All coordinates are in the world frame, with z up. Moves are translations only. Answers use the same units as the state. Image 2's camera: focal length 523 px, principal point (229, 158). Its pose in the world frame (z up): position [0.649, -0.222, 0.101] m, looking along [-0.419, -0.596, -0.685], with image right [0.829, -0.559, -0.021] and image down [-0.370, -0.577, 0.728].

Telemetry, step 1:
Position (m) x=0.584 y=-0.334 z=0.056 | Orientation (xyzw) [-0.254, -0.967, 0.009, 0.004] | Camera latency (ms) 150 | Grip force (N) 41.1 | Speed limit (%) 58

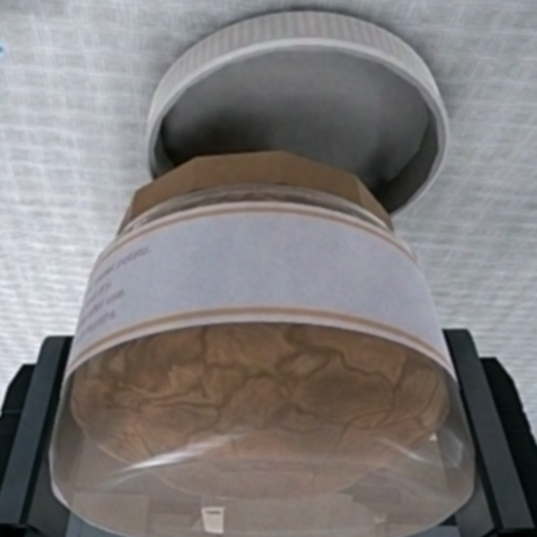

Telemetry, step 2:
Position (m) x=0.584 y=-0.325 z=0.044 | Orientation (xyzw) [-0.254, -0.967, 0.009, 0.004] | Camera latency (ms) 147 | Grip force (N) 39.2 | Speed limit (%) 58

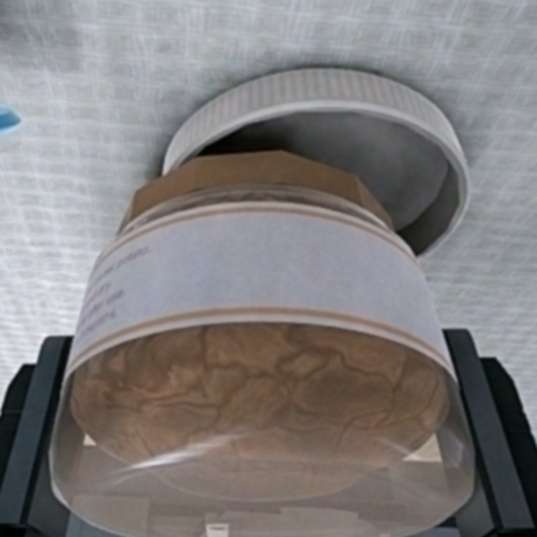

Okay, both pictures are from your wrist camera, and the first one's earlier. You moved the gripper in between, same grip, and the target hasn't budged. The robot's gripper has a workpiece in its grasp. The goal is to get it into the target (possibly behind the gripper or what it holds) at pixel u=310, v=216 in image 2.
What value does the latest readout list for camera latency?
147 ms
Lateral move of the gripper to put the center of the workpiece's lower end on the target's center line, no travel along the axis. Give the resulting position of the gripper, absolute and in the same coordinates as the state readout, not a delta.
x=0.602 y=-0.326 z=0.044
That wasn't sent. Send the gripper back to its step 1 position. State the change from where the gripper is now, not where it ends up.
x=0.000 y=-0.009 z=0.012
